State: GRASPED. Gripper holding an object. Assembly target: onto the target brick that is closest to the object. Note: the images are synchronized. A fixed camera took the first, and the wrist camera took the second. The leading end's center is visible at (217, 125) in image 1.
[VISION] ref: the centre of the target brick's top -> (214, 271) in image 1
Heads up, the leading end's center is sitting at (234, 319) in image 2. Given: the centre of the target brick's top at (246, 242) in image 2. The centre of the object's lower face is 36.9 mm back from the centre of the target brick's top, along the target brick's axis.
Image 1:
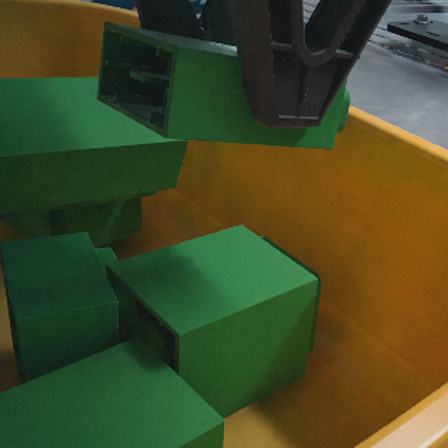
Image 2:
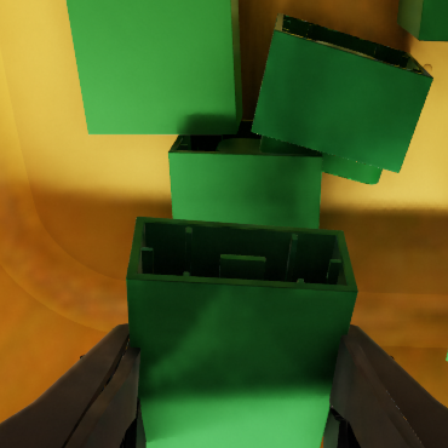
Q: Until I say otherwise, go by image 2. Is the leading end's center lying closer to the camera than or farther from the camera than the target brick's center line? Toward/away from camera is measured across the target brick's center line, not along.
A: closer
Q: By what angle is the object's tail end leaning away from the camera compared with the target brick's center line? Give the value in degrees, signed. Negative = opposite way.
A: 10
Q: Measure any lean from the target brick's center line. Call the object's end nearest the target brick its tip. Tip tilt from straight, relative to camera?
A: 10° toward the camera.
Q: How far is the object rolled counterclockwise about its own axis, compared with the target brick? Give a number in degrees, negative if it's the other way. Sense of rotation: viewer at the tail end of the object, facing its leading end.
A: -5
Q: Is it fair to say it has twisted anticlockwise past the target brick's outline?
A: No
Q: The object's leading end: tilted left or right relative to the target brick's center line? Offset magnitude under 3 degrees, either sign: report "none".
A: left
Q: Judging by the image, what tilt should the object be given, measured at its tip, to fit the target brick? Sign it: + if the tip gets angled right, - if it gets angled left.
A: 7°
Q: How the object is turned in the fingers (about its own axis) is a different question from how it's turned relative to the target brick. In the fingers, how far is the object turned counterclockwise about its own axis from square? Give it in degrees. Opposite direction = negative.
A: -2
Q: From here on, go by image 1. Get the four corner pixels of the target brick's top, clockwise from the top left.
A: (103, 263), (241, 223), (319, 278), (178, 335)
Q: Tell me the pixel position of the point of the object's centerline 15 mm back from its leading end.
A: (228, 53)
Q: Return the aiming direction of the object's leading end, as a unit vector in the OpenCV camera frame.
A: [-0.22, 0.94, 0.28]
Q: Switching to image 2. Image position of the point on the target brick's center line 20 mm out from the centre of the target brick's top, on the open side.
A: (240, 281)
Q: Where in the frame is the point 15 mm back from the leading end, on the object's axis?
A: (235, 380)
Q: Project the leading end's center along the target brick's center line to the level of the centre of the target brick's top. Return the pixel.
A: (246, 239)
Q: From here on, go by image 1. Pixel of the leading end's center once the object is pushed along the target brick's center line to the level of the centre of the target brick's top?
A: (212, 271)
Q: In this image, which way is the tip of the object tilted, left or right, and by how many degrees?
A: Left, 6 degrees
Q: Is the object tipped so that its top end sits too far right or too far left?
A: right
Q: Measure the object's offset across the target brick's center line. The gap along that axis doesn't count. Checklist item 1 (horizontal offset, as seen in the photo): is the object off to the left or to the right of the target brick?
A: Left
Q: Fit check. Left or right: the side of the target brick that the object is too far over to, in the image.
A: Left
